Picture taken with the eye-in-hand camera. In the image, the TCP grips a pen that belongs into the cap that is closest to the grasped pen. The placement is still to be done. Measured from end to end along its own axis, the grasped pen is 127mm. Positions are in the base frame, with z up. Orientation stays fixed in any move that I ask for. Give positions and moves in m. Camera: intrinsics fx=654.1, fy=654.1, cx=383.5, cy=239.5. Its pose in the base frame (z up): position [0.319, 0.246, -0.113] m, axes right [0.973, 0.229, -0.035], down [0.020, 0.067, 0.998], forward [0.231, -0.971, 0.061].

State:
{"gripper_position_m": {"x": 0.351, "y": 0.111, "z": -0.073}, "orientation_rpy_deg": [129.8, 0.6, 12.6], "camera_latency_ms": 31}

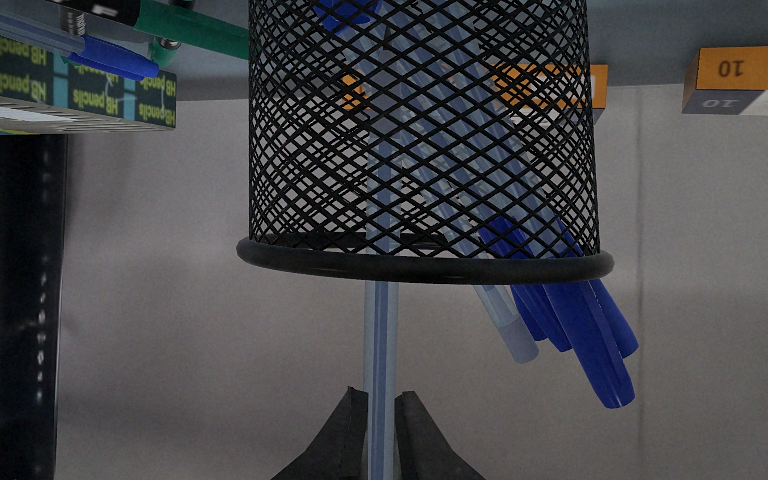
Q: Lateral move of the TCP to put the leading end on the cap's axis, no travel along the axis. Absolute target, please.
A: {"x": 0.344, "y": 0.107, "z": -0.073}
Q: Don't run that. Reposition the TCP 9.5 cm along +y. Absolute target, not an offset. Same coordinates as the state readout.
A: {"x": 0.351, "y": 0.206, "z": -0.073}
